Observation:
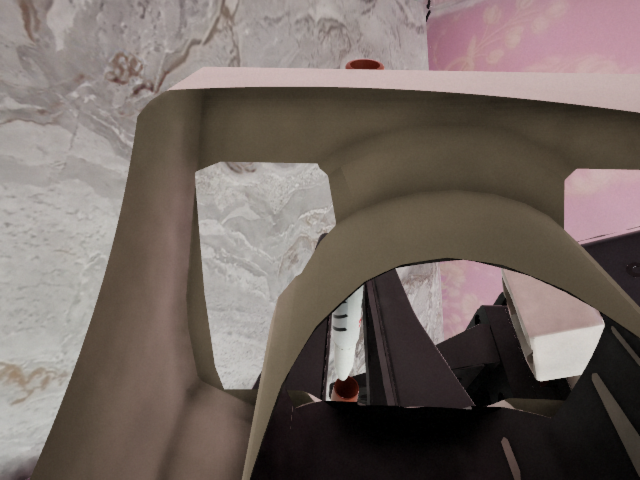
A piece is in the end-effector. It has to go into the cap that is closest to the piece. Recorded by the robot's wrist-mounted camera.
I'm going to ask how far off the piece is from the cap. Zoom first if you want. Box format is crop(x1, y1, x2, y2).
crop(300, 320, 400, 420)
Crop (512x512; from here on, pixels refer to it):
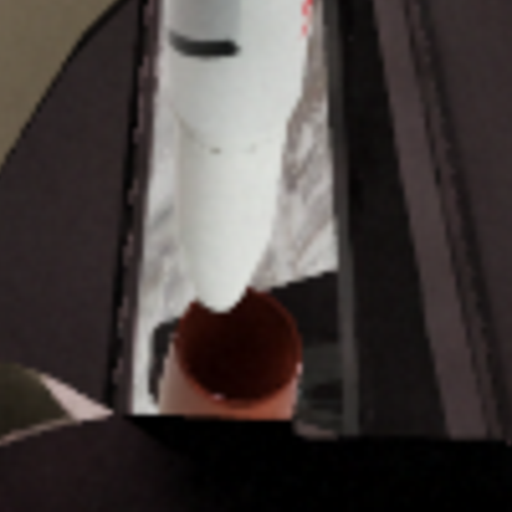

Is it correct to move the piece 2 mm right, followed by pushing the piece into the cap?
No. Swing the piece's back end 4 degrees right and 5 degrees toward the camera, pivoting on its leading end. Then make that move, and slide it straight in.

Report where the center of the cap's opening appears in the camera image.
[237, 345]

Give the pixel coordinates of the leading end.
[216, 305]

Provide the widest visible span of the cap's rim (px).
114 px

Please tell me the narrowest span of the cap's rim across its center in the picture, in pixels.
106 px

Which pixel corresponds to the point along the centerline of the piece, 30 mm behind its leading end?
[231, 94]

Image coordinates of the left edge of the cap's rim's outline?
[182, 331]

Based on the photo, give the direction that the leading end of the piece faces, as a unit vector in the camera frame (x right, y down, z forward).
[0.00, 0.74, 0.67]

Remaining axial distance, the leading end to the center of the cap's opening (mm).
5 mm

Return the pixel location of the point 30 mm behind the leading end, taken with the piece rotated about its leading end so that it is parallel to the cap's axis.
[249, 132]

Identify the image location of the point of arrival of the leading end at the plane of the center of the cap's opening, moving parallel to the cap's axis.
[212, 330]

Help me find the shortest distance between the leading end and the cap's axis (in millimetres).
2 mm
